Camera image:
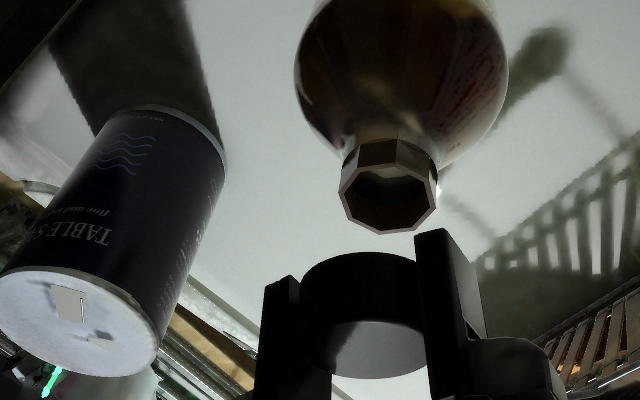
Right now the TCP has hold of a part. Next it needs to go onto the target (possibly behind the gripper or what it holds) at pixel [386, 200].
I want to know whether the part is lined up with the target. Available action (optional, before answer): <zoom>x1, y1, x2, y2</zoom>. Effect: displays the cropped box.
<zoom>240, 100, 540, 400</zoom>
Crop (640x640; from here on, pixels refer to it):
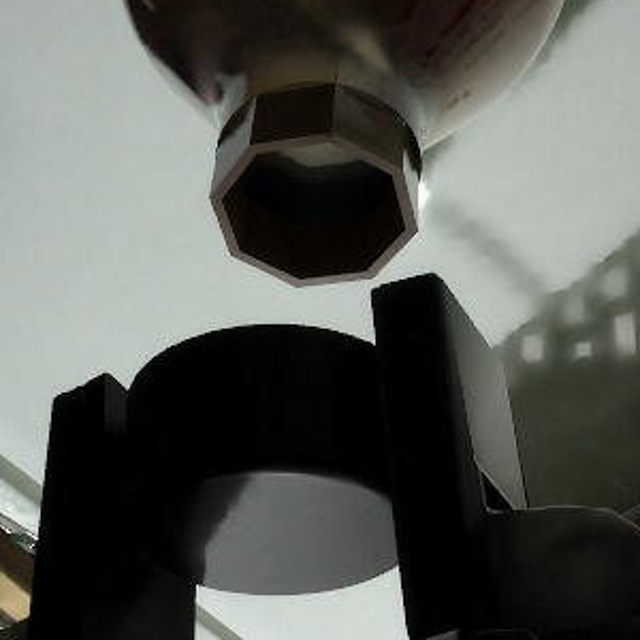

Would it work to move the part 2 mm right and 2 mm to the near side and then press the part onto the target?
Not yet. Swing the part's tail end 6.5° left and 8.7° to the near side, pivoting on its leading end. Then make that move, and push it straight on.
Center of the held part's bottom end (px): [272, 404]
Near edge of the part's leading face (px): [282, 321]
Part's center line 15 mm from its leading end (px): [275, 534]
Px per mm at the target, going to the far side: 6.2
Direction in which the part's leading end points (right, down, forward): [0.03, -0.77, 0.63]
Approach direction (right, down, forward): [0.14, -0.66, 0.74]
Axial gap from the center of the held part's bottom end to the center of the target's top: 28 mm
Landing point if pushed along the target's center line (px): [291, 227]
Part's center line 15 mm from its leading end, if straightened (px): [259, 521]
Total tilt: 10.9°
